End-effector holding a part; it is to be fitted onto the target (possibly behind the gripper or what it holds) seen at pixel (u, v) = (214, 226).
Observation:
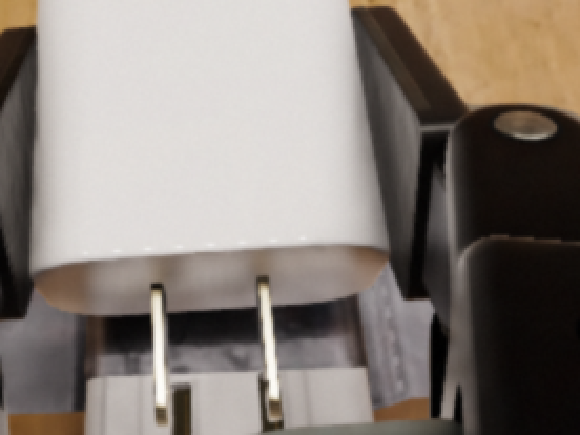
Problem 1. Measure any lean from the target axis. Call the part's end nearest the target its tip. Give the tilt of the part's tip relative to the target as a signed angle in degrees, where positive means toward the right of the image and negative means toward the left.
-3°

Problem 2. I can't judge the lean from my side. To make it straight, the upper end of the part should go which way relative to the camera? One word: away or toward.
away

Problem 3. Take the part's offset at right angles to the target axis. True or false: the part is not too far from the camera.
False
